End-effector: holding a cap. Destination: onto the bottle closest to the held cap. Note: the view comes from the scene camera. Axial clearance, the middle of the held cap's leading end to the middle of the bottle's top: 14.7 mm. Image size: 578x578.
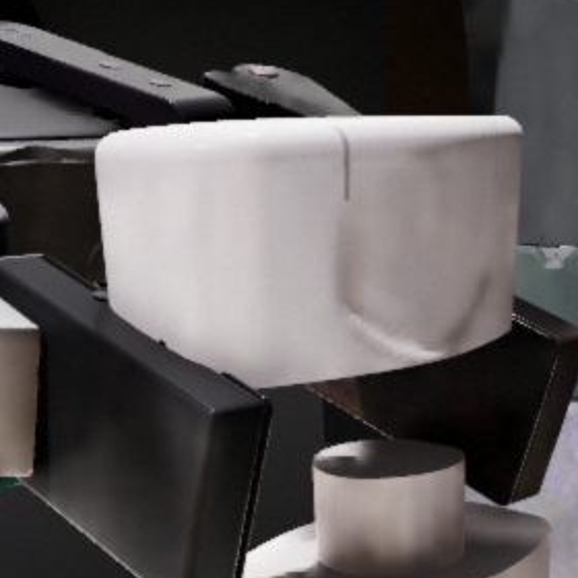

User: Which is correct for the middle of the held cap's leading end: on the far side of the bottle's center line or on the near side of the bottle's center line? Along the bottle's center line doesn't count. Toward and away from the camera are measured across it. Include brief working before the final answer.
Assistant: Bottom at [323, 344], bottle at [388, 456]
Gap along the axis ≈ 14.7 mm
Pushed straight on, it lands at [328, 480]
Its miss has a component of 21.4 px to the near side
Scale that way ≈ 2.22 px/mm
Offset = 21.4 / 2.22 = 9.6 mm
Answer: near side
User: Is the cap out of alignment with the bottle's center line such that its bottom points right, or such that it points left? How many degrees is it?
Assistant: left, 2°
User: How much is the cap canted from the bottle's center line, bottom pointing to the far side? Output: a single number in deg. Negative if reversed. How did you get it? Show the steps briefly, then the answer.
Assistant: If it were straight, the cap would be seen about 81° from end-on
It's seen about 79° from end-on
Its rear end leans 81 - 79 = 2° to the near side, so its bottom points to the far side
Answer: 2
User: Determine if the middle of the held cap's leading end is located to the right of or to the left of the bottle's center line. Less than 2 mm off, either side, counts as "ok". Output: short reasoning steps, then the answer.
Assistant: Bottom at [323, 344], bottle at [388, 456]
Gap along the axis ≈ 14.7 mm
Pushed straight on, it lands at [328, 480]
Its miss has a component of 60.1 px left
Scale that way ≈ 8.72 px/mm
Offset = 60.1 / 8.72 = 6.9 mm
Answer: left
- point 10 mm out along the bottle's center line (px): [386, 370]
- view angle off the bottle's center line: 76°
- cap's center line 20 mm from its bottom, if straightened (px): [314, 137]
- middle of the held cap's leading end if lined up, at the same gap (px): [385, 328]
